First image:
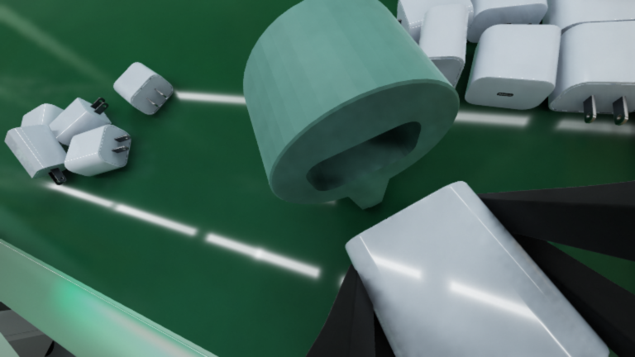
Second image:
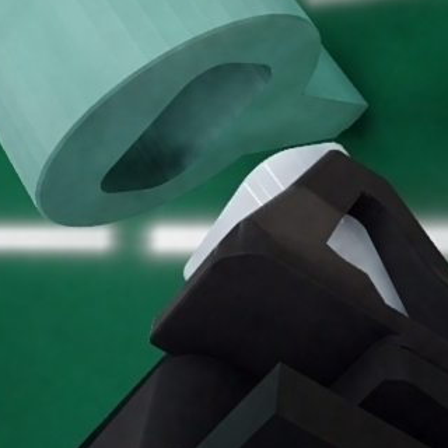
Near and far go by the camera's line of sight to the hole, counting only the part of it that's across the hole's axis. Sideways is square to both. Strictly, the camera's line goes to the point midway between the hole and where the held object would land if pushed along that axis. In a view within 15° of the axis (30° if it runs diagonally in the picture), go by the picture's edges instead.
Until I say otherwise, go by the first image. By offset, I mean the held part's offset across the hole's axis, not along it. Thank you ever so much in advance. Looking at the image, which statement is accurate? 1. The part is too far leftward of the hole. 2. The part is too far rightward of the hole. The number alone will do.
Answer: 2
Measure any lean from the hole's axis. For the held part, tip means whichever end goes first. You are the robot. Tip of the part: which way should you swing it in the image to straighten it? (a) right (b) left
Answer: a
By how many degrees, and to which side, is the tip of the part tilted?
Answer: 5° to the left
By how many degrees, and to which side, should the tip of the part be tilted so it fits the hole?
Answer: 5° to the right
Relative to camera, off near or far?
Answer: Far
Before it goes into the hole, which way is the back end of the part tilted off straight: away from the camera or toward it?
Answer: The back end is tilted 4° toward the camera.
